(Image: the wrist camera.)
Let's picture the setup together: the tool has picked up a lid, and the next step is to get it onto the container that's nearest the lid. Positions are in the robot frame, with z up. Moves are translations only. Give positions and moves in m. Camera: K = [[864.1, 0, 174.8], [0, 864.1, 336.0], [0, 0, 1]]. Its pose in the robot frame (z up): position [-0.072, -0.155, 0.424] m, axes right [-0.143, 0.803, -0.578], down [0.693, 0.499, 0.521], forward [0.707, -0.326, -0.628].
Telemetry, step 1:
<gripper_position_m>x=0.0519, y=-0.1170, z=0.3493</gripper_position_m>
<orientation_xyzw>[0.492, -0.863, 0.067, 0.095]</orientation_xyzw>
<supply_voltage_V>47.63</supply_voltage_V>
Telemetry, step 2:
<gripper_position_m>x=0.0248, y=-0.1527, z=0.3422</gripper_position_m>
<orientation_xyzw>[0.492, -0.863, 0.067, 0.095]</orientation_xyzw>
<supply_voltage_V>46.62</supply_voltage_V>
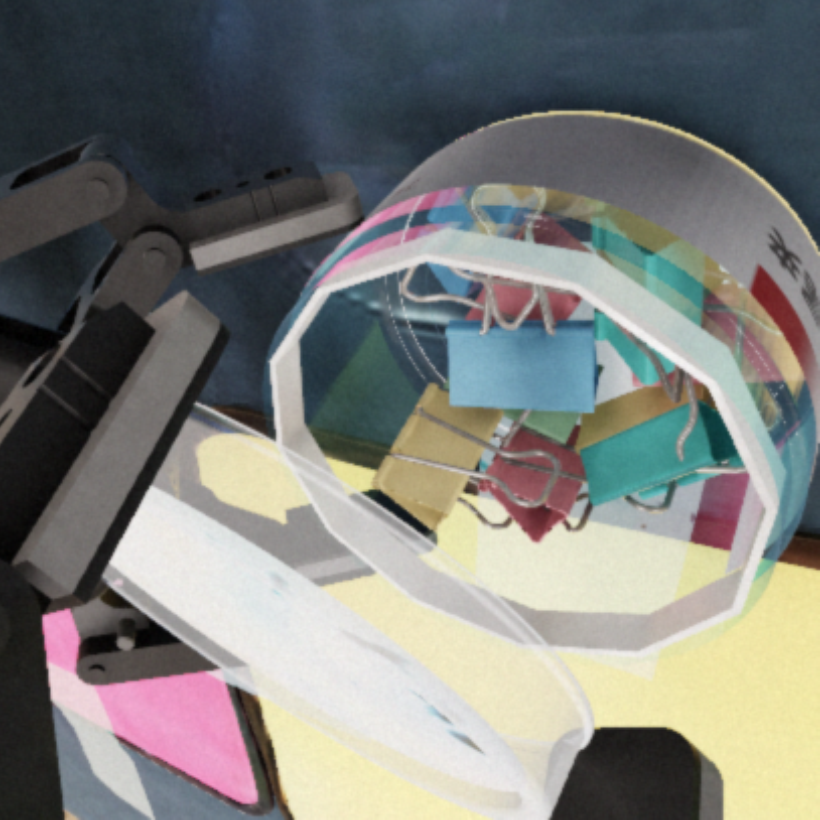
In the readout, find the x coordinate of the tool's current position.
0.0248
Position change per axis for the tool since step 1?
x=-0.0271, y=-0.0357, z=-0.0071
